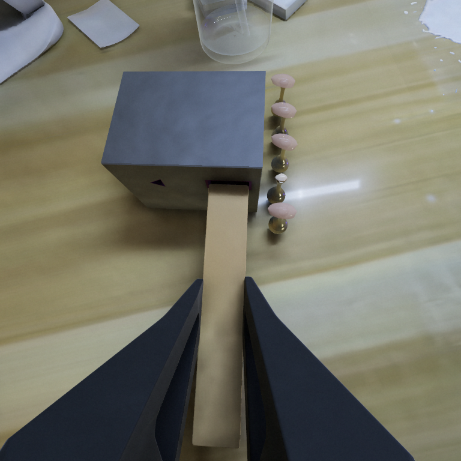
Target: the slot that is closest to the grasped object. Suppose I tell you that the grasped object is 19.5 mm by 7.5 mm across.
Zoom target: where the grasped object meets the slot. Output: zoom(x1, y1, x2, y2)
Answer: zoom(150, 130, 350, 330)
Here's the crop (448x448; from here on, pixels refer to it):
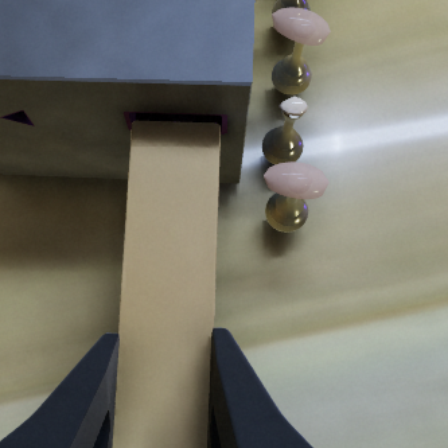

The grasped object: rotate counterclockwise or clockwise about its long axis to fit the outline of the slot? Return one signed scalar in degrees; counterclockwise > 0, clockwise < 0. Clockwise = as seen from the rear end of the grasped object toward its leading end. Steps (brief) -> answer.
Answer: Across its leading end, its midline runs from (133, 125) to (220, 128)
Matched to the slot, that would run from (133, 126) to (220, 127)
So it's rolled about 2° clockwise
Final answer: 2

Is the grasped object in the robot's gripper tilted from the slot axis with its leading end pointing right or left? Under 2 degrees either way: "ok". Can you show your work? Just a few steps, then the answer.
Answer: Leading end at (176, 127)
50 mm back along its center line: (165, 355)
If it were straight, that would be at (159, 355)
The difference has a component of 6.1 px right
At about 4.93 px/mm, that's 6.1 / 4.93 = 1.2 mm
Its rear end leans asin(1.2 / 50) = 1° that way, so its leading end points left
Final answer: ok

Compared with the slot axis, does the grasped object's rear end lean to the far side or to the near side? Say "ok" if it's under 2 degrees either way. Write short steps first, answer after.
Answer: If it were straight, the grasped object would be seen about 64° from end-on
It's seen about 69° from end-on
Its rear end leans 69 - 64 = 5° to the far side, so its leading end points to the near side
Final answer: Far side

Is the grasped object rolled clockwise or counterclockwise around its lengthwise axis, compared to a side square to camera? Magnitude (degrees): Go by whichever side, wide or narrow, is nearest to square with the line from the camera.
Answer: 3 degrees counterclockwise
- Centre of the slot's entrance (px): (176, 123)
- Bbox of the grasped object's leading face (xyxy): [131, 119, 220, 134]
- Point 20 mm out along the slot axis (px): (169, 207)
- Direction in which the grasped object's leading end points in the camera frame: [0.05, -0.98, 0.19]
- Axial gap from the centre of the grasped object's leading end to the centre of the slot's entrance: 1.1 mm
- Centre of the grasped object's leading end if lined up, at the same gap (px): (175, 127)
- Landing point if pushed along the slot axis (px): (177, 122)
